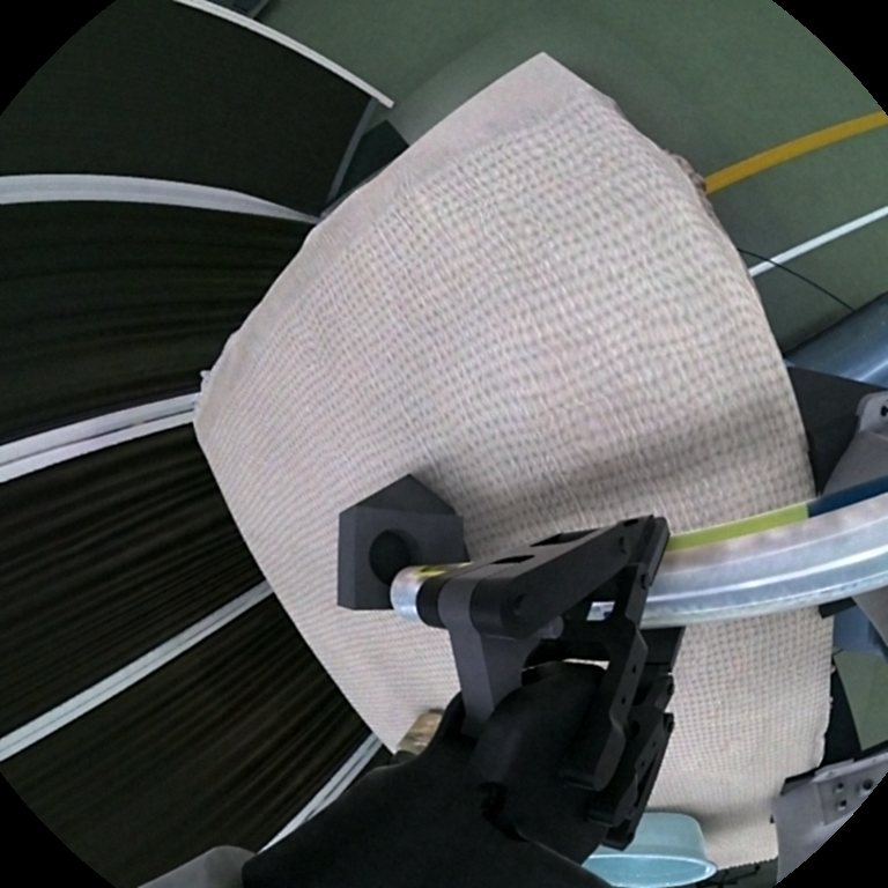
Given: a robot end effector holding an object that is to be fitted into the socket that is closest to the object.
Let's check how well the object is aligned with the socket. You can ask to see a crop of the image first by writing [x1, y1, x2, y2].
[320, 470, 510, 660]
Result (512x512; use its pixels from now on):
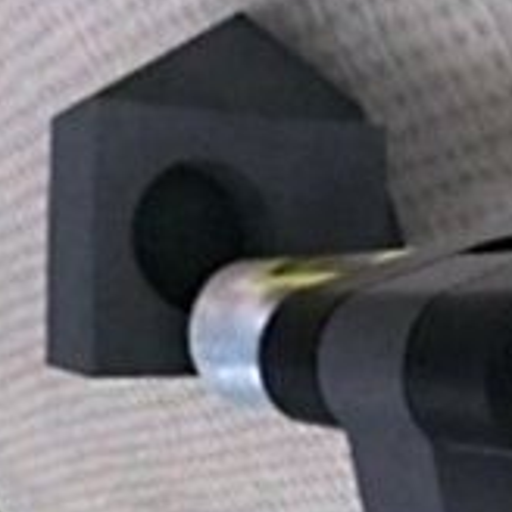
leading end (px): (248,333)
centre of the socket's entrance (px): (205,236)
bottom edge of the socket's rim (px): (206,314)
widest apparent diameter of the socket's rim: 157 px
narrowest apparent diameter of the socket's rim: 143 px
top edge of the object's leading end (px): (247,260)
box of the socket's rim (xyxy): [130, 158, 275, 314]
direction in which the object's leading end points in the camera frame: [-0.67, 0.27, 0.69]
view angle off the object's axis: 37.7°
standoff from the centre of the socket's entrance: 5 mm
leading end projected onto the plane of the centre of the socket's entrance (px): (240,332)

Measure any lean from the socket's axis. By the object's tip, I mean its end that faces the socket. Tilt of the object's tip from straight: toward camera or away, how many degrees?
Toward, 10.4°

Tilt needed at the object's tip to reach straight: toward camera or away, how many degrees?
Away, 10.4°

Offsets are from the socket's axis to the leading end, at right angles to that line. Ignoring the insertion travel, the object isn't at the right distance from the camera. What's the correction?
Bring it closer to the camera.

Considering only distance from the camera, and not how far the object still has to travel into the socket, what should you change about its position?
Move it closer to the camera

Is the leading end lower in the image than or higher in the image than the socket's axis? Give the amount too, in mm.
lower, 25 mm

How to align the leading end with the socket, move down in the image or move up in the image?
up
